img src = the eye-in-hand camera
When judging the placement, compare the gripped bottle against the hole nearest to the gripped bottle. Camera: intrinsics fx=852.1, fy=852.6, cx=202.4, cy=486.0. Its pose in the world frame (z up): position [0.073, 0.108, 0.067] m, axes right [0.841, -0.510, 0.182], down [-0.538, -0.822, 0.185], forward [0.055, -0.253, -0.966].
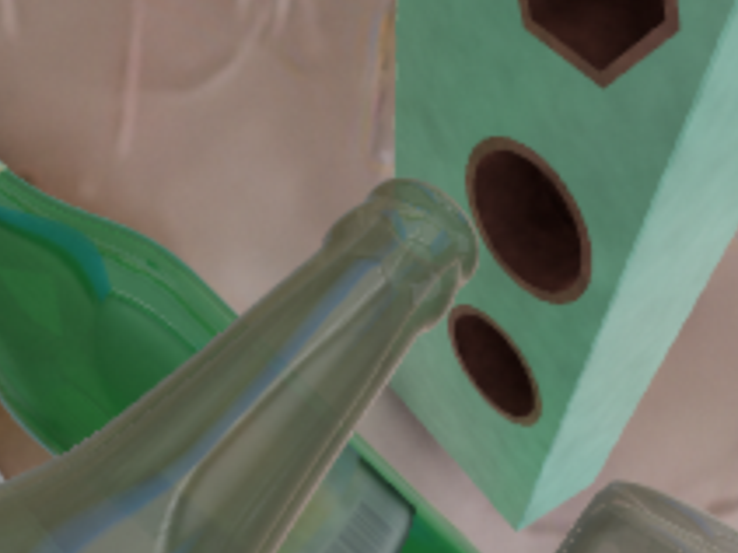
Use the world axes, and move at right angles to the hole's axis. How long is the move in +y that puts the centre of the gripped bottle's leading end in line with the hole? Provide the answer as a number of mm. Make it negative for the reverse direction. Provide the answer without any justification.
-10

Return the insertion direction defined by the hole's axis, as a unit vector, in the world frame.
[1.00, 0.00, 0.00]

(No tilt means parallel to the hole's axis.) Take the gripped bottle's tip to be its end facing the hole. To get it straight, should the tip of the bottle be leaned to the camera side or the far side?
Lean it 10° to the camera side.

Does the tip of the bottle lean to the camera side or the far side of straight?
It leans to the far side, by 10°.

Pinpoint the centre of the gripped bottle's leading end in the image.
(427, 226)

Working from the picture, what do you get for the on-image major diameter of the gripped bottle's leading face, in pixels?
128 px

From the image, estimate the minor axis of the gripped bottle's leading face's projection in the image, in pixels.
76 px

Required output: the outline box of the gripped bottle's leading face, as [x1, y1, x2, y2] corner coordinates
[375, 173, 483, 275]

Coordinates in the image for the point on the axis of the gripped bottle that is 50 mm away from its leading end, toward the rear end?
(273, 398)

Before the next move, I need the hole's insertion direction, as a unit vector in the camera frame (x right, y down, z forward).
[0.84, -0.54, 0.06]

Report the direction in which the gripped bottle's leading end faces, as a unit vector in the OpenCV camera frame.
[0.65, -0.73, 0.20]

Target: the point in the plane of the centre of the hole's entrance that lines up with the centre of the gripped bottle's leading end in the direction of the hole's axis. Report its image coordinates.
(498, 182)
